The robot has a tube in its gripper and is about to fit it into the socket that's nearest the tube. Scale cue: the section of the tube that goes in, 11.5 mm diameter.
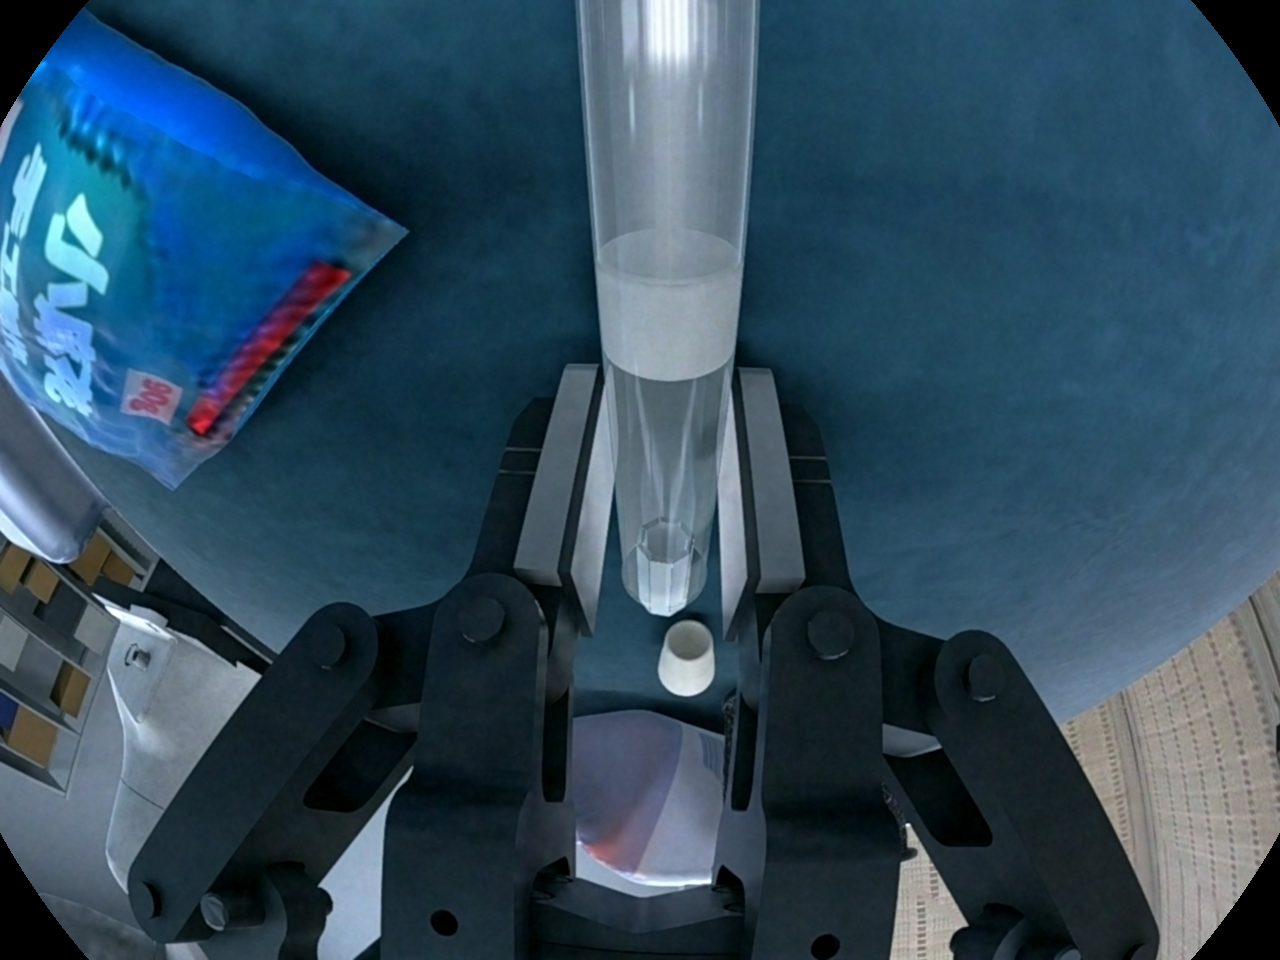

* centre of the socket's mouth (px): [688, 640]
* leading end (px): [663, 594]
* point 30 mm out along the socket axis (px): [692, 593]
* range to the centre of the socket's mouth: 15.6 cm
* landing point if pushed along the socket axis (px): [665, 645]
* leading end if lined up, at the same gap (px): [692, 588]
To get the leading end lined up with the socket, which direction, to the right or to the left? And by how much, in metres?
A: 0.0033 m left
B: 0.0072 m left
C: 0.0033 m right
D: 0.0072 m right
D
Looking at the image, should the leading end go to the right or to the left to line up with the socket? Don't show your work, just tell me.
right
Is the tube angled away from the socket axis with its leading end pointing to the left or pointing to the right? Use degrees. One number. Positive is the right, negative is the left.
-1.5
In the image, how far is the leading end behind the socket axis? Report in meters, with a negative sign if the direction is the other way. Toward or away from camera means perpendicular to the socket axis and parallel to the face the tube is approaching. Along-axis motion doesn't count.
-0.0018
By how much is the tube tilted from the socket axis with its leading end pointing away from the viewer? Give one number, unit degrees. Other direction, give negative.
0.7
